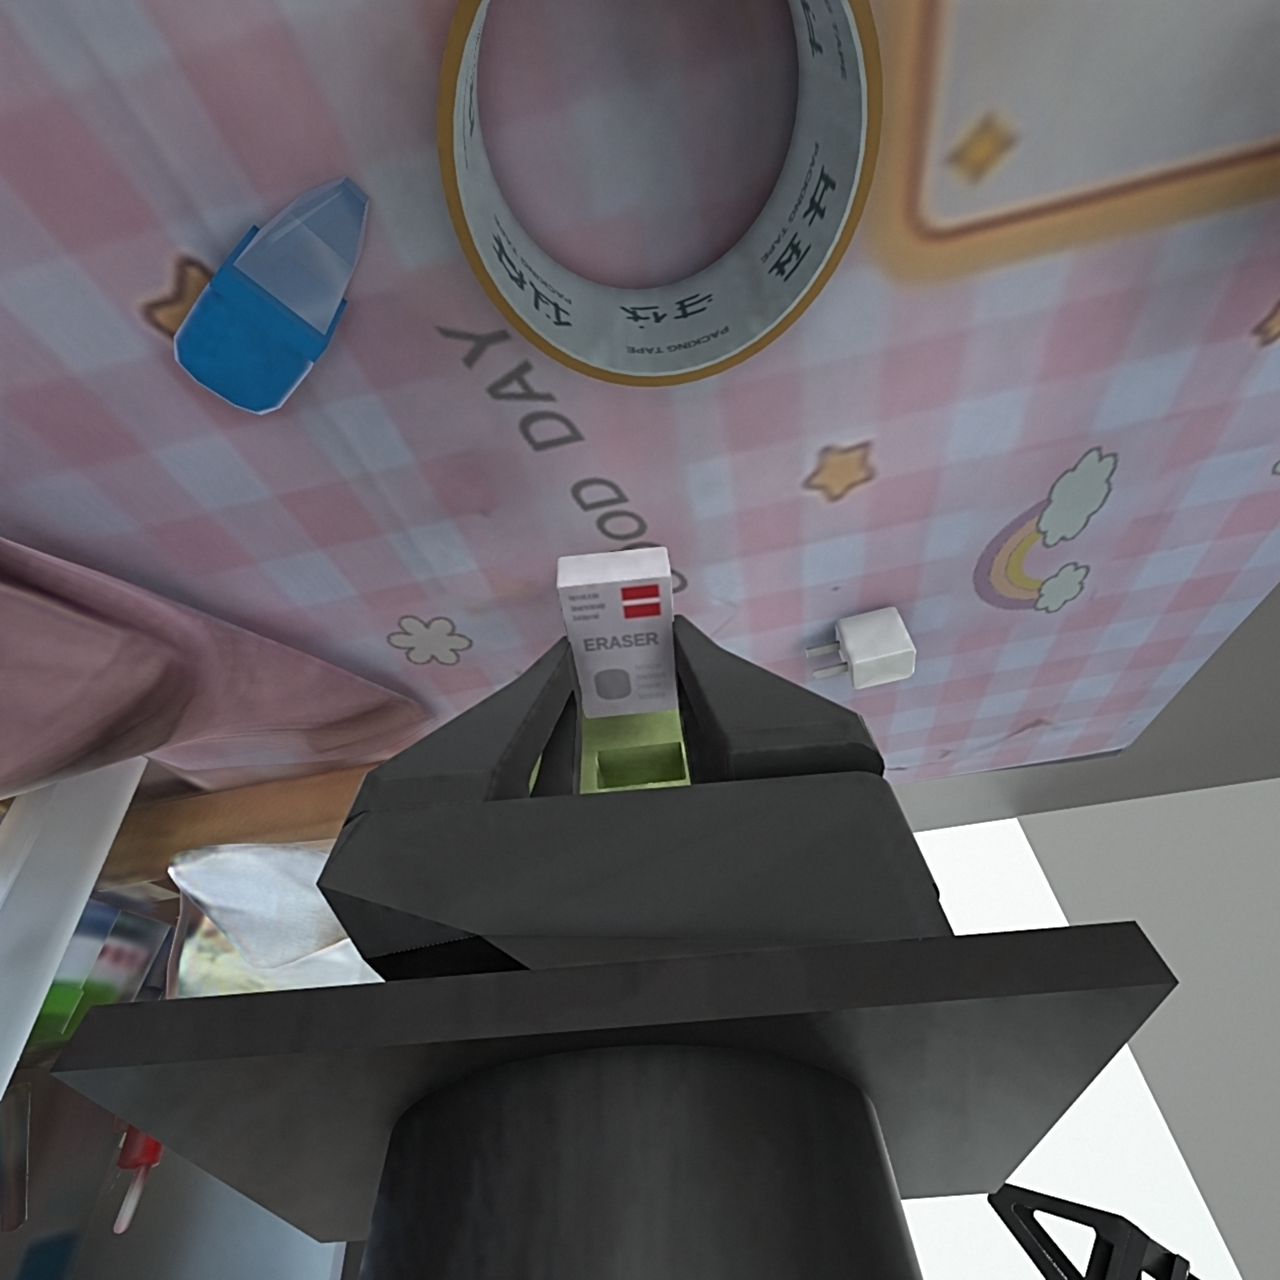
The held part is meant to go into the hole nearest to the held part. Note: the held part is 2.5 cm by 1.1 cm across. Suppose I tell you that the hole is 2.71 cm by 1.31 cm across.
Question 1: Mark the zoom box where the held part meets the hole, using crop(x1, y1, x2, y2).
crop(490, 480, 890, 880)
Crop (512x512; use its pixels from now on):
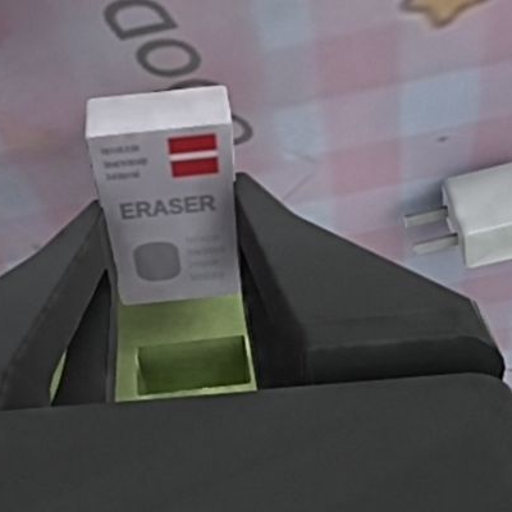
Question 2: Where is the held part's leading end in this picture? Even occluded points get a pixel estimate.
(180, 280)
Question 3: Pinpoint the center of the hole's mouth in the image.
(192, 364)
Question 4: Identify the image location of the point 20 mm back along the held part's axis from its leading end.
(171, 214)
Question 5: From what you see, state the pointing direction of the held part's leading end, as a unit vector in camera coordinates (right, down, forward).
[0.08, 0.71, 0.70]
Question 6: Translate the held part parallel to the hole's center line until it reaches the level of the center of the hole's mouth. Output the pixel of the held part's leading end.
(190, 352)
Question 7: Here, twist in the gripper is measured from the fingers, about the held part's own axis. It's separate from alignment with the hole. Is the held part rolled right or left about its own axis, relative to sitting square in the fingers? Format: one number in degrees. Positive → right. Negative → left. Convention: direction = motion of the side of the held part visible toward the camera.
+1
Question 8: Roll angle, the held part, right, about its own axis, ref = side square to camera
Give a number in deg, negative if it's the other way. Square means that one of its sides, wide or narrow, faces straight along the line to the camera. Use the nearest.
-3
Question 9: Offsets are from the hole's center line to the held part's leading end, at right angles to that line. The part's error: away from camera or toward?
Away from the camera.
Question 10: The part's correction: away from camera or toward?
Toward the camera.
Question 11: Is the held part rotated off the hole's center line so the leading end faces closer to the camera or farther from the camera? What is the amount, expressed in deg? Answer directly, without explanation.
7° closer
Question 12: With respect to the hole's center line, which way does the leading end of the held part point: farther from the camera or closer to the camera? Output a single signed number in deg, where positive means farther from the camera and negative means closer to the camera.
-7
